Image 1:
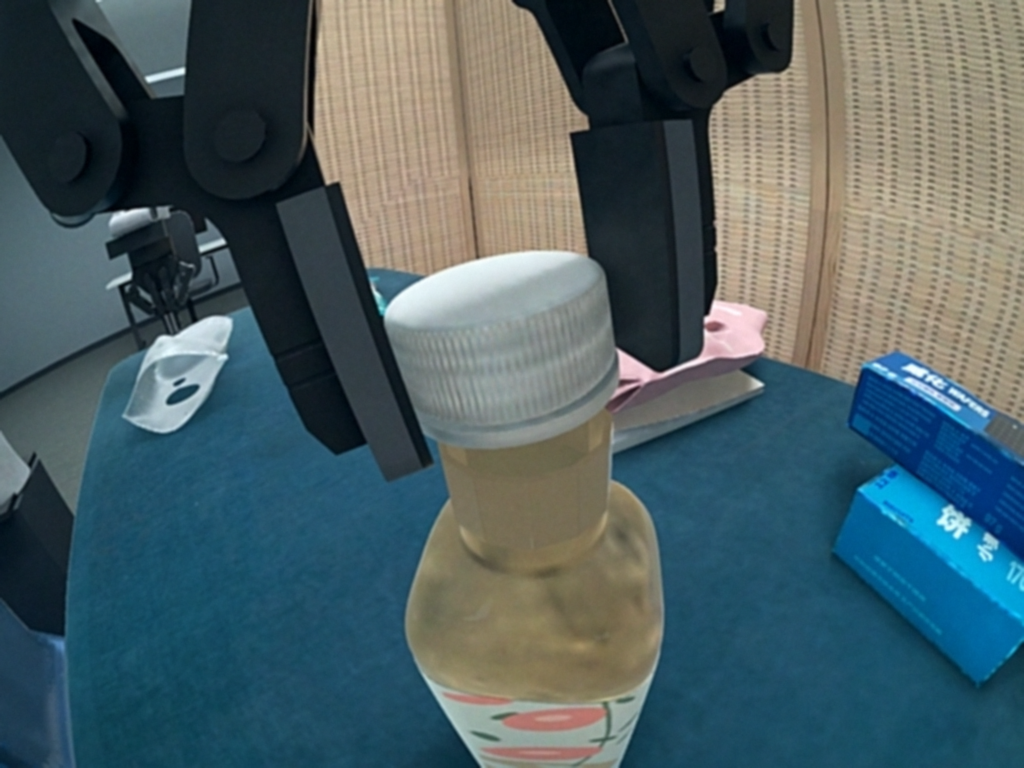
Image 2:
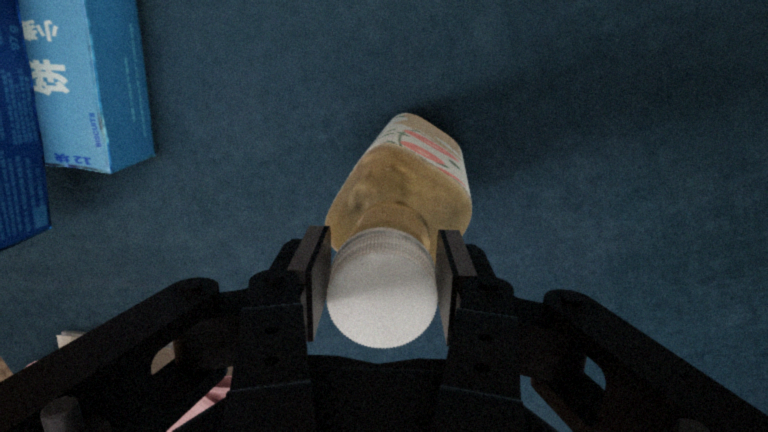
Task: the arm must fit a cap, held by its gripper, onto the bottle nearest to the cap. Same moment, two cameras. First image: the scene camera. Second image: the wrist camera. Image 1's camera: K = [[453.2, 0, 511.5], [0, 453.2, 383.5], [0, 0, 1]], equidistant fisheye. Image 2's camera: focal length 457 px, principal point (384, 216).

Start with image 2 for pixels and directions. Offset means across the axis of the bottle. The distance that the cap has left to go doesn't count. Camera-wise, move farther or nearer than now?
Nearer
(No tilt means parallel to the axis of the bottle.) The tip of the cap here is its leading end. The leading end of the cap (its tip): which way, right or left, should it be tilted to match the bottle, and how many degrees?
Right, 5.8°
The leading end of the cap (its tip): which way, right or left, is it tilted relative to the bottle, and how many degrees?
Left, 5.8°
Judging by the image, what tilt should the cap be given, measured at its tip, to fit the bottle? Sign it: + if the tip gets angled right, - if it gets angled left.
5.8°
